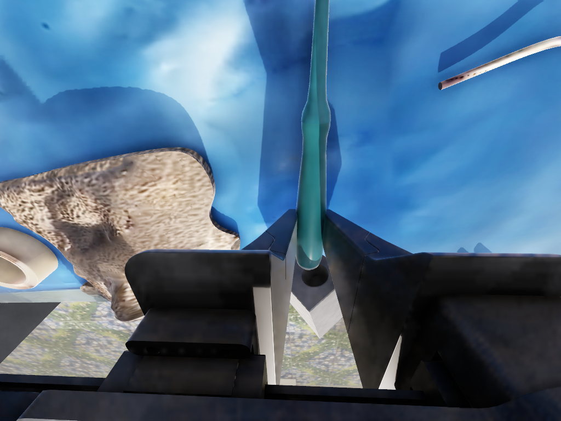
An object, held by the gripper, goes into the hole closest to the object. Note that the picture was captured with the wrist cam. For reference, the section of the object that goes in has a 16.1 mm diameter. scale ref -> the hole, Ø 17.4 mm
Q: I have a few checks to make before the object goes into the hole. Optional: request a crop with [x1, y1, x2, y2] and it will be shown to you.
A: [240, 160, 400, 320]
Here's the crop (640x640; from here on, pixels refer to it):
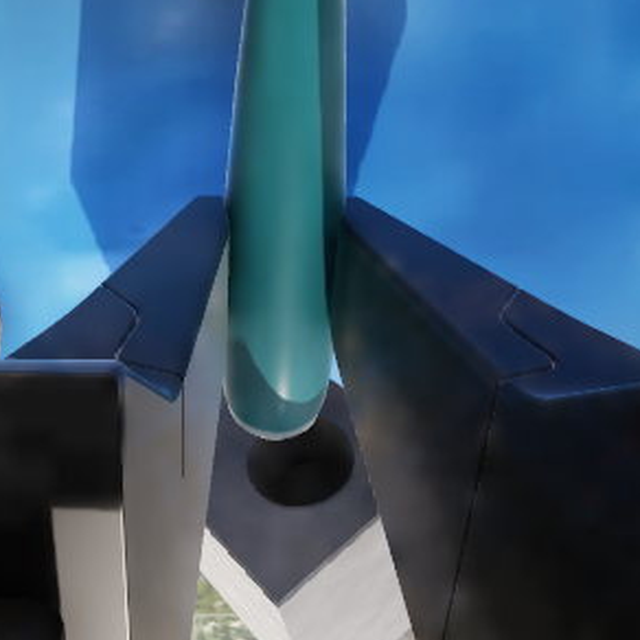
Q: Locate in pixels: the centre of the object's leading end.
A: x=272, y=411
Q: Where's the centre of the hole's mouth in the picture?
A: x=299, y=459
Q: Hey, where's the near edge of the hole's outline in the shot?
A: x=314, y=504
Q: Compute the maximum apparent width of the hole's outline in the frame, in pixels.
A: 108
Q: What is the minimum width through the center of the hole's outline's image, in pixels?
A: 89
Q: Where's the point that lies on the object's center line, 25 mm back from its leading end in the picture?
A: x=279, y=287
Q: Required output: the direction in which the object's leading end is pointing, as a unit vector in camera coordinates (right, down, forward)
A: [0.04, 0.82, 0.57]
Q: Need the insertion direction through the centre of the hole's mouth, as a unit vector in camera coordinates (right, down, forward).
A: [0.29, 0.80, 0.53]
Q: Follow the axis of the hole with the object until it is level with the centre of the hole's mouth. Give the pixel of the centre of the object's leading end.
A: x=289, y=462
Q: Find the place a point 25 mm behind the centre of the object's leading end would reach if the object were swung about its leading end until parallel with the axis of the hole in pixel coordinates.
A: x=233, y=290
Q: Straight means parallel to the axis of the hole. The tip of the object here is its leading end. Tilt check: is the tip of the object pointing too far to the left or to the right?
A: left
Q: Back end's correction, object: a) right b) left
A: b
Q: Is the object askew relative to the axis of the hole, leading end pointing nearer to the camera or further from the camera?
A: Further
